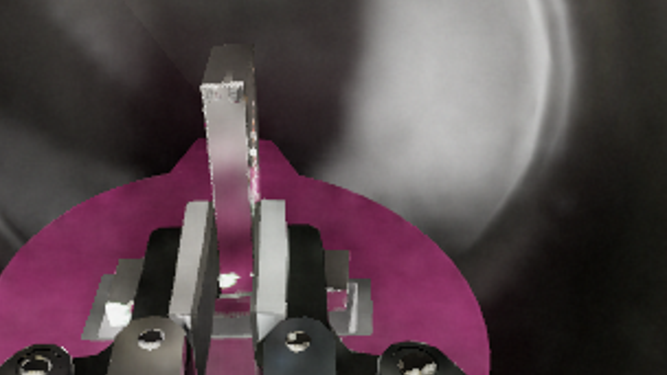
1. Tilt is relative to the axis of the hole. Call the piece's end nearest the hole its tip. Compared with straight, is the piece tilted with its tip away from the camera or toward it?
It's tilted with its tip away from the camera.

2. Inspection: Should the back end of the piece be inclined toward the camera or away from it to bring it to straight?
The back end should be inclined 6.4° away from the camera.

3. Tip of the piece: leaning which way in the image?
Right

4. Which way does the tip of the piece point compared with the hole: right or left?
Right
